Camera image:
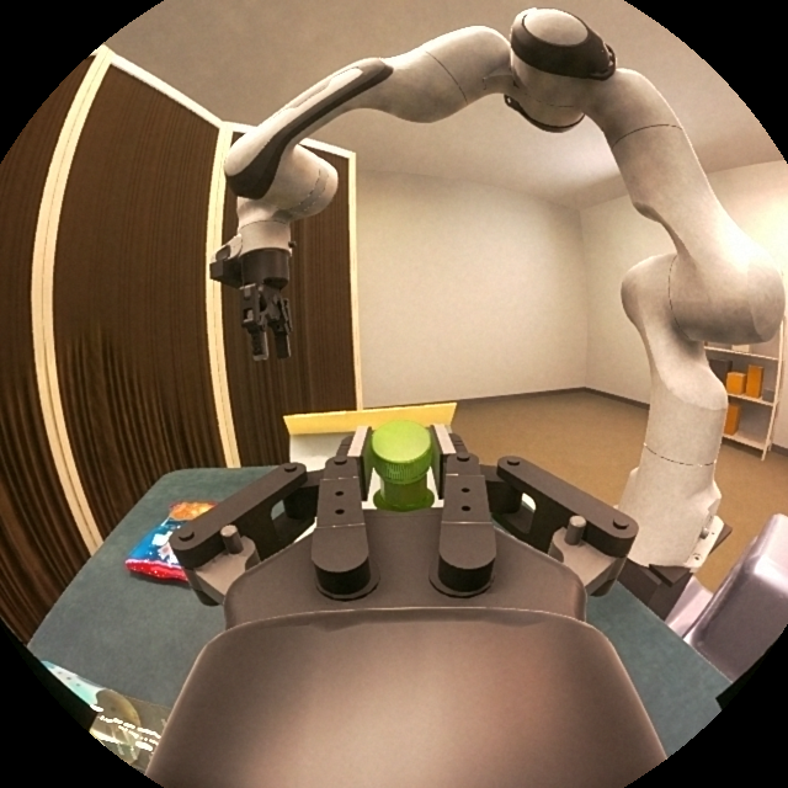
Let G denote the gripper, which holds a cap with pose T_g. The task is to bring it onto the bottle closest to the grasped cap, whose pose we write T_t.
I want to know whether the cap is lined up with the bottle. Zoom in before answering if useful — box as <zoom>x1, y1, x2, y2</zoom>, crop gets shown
<zoom>330, 380, 460, 510</zoom>
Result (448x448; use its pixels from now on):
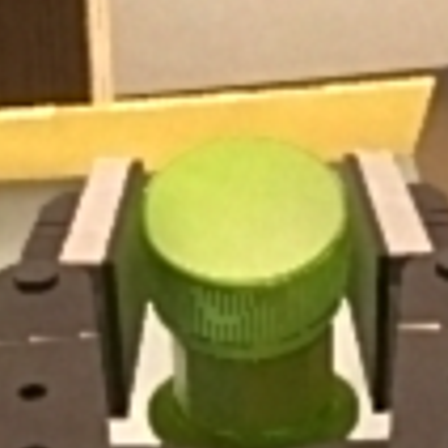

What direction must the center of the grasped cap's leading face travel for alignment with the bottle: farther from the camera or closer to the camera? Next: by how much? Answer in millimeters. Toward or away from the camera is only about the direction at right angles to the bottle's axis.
0.1 mm closer

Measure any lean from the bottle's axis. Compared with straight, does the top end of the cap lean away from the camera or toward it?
toward

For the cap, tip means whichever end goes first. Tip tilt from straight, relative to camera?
26° away from the camera.

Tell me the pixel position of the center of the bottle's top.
(251, 325)

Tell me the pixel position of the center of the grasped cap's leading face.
(246, 277)

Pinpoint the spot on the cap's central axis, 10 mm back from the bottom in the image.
(245, 232)

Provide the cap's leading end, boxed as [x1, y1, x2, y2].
[146, 203, 348, 360]

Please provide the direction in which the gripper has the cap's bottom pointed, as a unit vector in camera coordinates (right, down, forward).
[0.04, 0.78, 0.62]

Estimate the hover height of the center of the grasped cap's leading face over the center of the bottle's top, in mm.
8.0

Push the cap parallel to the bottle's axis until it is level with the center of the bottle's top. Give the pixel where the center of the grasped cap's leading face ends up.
(248, 325)

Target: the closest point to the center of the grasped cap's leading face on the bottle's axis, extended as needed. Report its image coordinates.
(250, 277)

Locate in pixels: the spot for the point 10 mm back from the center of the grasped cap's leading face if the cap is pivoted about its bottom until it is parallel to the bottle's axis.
(245, 214)
